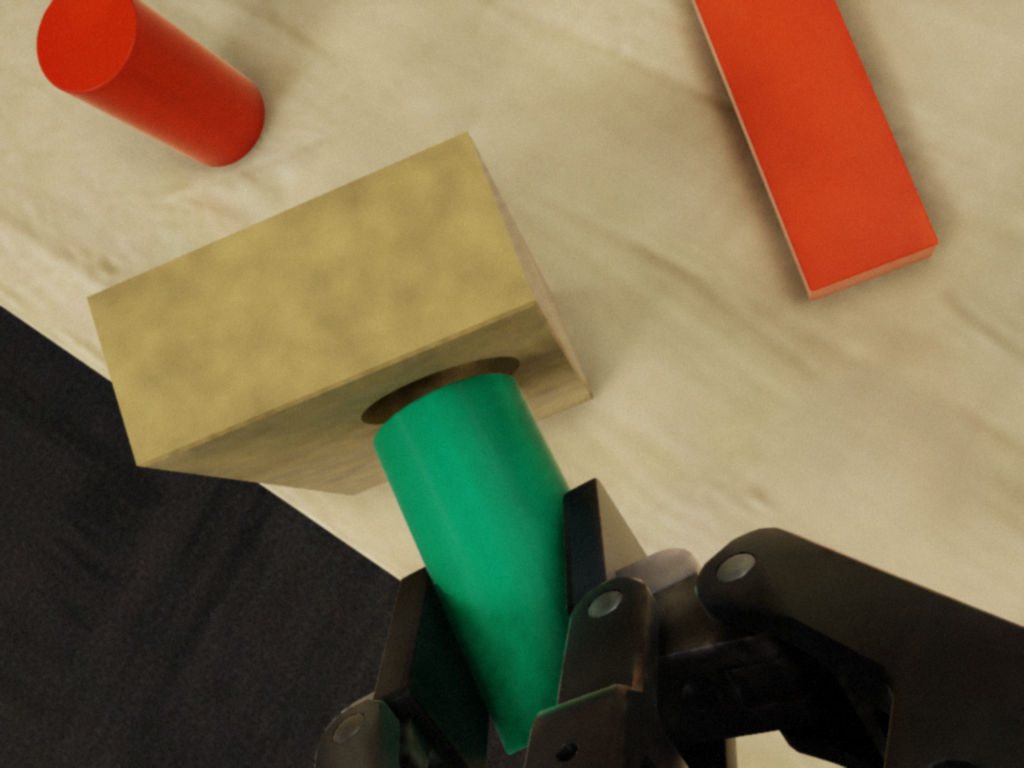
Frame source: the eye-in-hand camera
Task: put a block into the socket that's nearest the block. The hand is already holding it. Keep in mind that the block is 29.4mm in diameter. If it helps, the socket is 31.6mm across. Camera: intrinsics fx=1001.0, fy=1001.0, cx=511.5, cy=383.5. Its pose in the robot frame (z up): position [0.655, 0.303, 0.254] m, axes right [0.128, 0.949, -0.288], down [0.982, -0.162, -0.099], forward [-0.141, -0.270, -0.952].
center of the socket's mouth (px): (441, 391)
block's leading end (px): (445, 413)
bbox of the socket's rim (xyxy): [361, 356, 519, 424]
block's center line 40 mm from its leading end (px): (536, 610)
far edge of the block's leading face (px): (454, 434)
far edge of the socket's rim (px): (447, 407)
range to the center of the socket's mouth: 18.9 cm
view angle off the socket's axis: 77°
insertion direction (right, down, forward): [-0.35, -0.91, 0.20]
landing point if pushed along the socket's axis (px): (437, 393)
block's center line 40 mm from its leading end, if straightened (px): (520, 618)
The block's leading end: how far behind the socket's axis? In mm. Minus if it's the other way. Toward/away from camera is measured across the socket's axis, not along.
0
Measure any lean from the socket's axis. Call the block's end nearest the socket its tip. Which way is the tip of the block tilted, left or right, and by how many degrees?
Left, 5 degrees
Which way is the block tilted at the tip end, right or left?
Left
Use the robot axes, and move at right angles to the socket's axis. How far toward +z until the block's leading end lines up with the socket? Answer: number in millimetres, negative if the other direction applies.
0
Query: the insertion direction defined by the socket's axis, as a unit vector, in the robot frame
[-0.97, -0.24, 0.00]
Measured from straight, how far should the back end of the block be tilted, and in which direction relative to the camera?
7°, away from the camera
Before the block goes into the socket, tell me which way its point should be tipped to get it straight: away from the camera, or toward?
Toward
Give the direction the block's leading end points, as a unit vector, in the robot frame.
[-0.93, -0.35, -0.09]
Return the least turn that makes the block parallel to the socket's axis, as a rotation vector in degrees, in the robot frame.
[-1, 5, -7]
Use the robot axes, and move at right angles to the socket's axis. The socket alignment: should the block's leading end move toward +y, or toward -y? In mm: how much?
+y, 1 mm
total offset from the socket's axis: 1 mm
